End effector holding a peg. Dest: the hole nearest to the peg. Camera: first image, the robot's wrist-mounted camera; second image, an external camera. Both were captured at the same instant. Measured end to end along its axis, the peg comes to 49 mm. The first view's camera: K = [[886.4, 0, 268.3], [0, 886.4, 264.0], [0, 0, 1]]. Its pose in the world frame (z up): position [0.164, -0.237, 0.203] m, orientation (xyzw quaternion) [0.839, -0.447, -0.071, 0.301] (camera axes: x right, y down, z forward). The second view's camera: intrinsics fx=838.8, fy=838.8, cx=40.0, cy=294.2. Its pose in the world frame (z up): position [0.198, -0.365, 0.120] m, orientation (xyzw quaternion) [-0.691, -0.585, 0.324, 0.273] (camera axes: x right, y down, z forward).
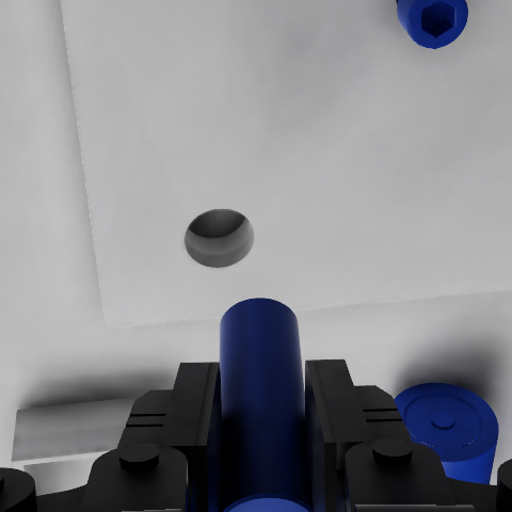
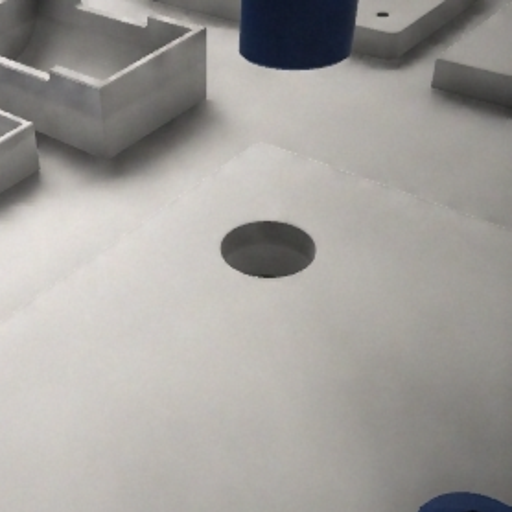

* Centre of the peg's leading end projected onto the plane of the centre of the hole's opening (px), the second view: (279, 268)

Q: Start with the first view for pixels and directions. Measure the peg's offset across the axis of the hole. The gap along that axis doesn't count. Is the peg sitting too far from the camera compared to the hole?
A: No

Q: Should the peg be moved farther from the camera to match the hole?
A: Yes
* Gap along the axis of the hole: 41.6 mm
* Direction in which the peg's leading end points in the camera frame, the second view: [0.08, 0.83, 0.56]
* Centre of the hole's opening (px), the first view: (219, 239)
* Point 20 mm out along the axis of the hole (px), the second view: (272, 155)

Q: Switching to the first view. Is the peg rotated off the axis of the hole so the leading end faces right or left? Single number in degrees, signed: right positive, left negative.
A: 7
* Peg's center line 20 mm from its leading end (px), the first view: (261, 397)
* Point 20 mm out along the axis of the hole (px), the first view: (229, 286)
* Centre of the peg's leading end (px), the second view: (294, 52)

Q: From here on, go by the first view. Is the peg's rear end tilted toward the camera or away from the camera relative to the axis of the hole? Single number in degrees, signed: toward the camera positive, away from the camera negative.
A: -2
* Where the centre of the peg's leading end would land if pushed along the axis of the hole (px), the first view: (234, 219)
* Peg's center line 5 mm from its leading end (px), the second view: (297, 19)
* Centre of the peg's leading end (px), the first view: (258, 326)
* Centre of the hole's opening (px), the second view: (267, 248)

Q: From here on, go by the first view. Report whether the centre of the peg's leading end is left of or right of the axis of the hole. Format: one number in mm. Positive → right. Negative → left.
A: 4.5

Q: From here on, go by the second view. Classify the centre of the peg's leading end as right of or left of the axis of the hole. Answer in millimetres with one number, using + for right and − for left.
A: 2.3

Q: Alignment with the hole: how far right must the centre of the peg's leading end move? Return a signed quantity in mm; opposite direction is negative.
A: -2.3
